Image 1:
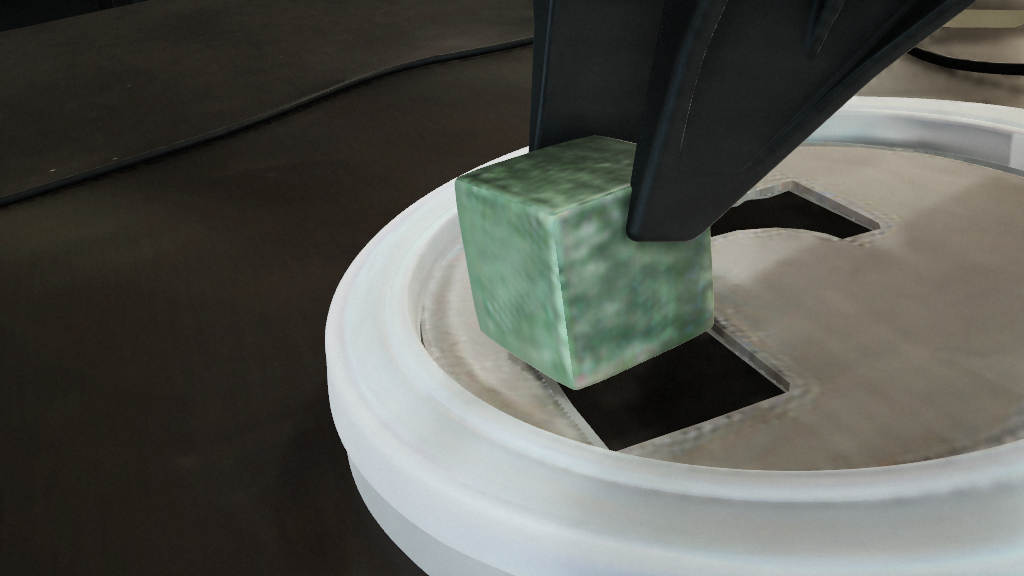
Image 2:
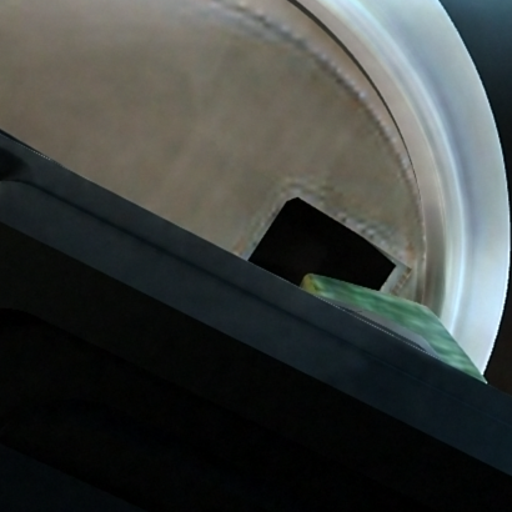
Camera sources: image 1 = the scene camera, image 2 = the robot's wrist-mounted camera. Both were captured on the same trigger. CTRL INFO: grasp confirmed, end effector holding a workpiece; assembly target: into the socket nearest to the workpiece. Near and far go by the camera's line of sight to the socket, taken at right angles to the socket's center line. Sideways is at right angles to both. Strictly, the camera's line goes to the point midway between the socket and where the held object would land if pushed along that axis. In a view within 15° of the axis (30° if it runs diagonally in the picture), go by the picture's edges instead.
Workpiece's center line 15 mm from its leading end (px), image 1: x=584, y=251
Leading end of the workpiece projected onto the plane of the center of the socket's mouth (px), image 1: x=599, y=373
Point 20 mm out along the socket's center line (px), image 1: x=638, y=266

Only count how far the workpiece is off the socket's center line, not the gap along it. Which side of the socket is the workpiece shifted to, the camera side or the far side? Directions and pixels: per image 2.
The far side, 9 mm.

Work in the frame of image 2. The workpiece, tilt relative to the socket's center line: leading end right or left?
Right
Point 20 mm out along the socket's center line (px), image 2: x=337, y=349
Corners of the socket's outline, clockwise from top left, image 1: x=519, y=351, x=684, y=298, x=797, y=388, x=603, y=459
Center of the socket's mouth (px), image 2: x=308, y=301
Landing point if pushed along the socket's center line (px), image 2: x=328, y=328
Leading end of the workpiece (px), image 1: x=593, y=332
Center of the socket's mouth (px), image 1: x=648, y=368
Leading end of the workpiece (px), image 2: x=340, y=348

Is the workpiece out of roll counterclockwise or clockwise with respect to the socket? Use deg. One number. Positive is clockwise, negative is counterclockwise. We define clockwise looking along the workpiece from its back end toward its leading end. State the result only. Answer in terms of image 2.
-13
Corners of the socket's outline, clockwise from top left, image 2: x=291, y=192, x=415, y=266, x=323, y=397, x=193, y=339
